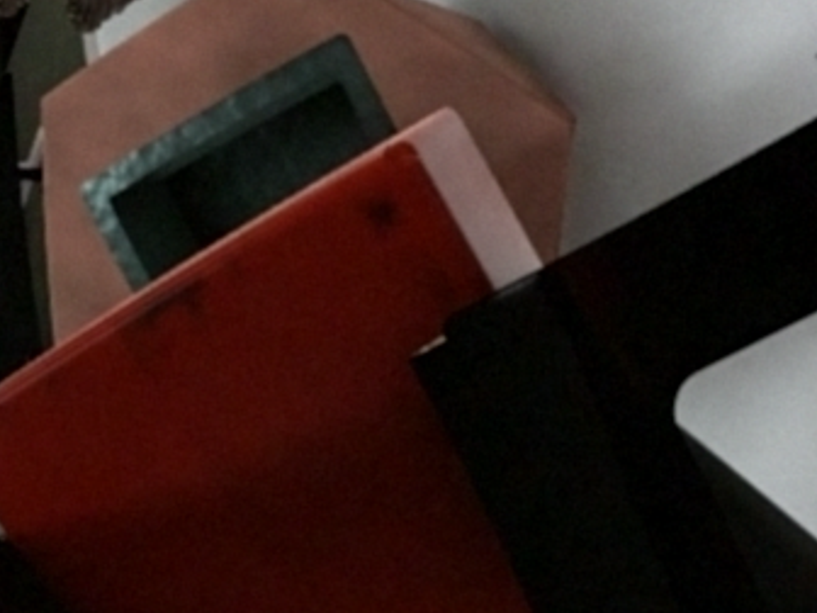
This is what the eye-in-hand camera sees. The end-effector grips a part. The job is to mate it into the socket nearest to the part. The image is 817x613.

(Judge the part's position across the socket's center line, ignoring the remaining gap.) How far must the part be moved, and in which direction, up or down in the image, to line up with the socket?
5.0 mm up
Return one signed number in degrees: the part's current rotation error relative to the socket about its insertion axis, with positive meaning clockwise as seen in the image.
-4
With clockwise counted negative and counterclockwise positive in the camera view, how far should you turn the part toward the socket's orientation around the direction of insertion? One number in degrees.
-4°
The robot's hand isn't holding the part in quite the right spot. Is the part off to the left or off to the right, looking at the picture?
It's off to the right.
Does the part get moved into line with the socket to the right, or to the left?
left
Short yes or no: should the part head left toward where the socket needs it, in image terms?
Yes
